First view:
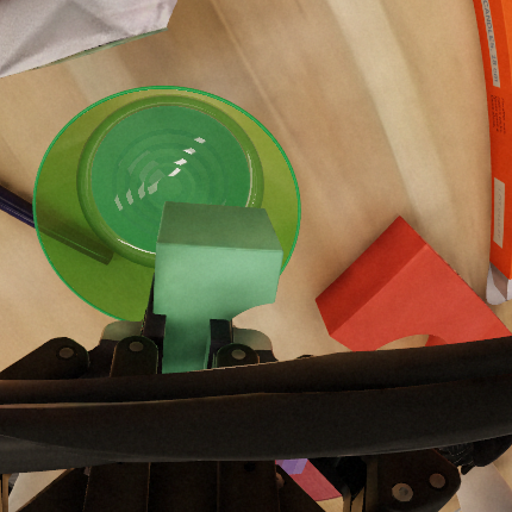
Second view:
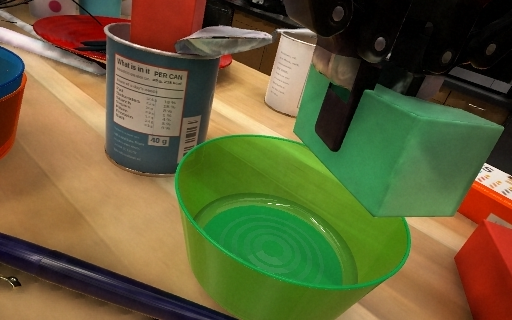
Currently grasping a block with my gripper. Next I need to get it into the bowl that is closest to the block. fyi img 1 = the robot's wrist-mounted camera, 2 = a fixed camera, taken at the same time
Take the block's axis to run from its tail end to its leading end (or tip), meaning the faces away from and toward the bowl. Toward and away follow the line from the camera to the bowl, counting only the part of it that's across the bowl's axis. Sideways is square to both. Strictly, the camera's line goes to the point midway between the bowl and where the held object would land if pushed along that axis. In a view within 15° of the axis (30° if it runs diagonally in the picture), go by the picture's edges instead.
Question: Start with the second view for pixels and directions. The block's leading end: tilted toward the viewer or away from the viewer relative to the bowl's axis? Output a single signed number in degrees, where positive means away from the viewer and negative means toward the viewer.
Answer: -3
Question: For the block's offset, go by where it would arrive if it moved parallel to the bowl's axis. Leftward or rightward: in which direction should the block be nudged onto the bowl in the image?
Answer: Leftward
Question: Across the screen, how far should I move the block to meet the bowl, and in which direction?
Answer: 24.8 mm to the left
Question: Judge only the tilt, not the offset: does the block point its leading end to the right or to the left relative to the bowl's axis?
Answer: right
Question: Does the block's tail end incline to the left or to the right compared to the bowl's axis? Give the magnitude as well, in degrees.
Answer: left, 3°
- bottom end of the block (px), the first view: (206, 290)
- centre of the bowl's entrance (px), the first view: (164, 224)
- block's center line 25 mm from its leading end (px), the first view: (208, 327)
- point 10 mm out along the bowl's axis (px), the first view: (163, 235)
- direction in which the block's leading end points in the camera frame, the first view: [0.00, -0.27, 0.96]
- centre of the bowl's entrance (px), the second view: (293, 189)
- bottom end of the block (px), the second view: (359, 167)
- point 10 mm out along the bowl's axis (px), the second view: (299, 173)
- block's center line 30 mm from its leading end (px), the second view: (383, 104)
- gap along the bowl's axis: 25.0 mm
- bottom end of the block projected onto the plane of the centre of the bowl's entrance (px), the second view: (339, 209)
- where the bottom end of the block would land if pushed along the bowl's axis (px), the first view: (205, 258)
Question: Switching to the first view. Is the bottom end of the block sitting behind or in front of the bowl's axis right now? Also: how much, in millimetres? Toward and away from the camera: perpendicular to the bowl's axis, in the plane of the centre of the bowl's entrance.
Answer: behind, 16.7 mm
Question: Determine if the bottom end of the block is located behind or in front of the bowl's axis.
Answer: behind
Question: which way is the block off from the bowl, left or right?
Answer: right
